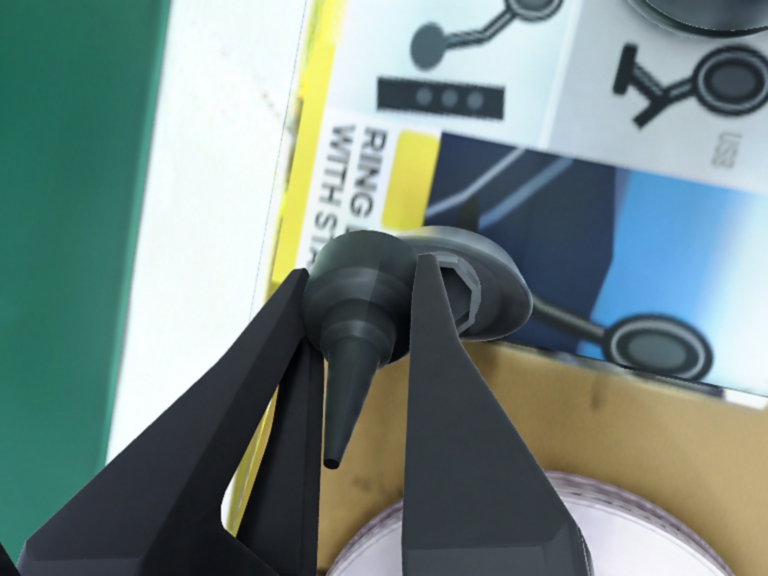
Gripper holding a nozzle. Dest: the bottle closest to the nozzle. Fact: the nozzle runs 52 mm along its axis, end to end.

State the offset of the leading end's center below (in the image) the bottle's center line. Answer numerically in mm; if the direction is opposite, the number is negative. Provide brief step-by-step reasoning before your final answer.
Leading end at (370, 279), bottle at (435, 301)
Gap along the axis ≈ 11.3 mm
Pushed straight on, it lands at (378, 274)
Its miss has a component of 25.8 px toward the top of the picture
Scale that way ≈ 4.13 px/mm
Offset = 25.8 / 4.13 = 6.2 mm
So: -6.2
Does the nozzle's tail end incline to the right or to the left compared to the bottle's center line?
right
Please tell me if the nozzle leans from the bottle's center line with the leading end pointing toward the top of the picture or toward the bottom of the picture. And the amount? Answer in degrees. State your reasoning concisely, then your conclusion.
Leading end at (370, 279)
50 mm back along its center line: (333, 454)
If it were straight, that would be at (311, 320)
The difference has a component of 143.8 px toward the bottom of the picture
At about 6.29 px/mm, that's 143.8 / 6.29 = 22.9 mm
Its tail end leans asin(22.9 / 50) = 27° that way, so its leading end points toward the top of the picture
So: up, 27 degrees
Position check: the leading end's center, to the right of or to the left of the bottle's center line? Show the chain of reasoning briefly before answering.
Leading end at (370, 279), bottle at (435, 301)
Gap along the axis ≈ 11.3 mm
Pushed straight on, it lands at (378, 274)
Its miss has a component of 57.0 px to the left
Scale that way ≈ 4.15 px/mm
Offset = 57.0 / 4.15 = 13.7 mm
So: left
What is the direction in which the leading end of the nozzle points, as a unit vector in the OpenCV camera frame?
[0.10, -0.57, 0.82]
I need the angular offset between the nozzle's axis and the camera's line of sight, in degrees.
35 degrees
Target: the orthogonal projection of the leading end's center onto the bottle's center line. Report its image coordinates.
(431, 309)
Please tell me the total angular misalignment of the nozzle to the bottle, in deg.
27 degrees
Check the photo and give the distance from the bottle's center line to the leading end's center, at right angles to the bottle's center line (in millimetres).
15.1 mm
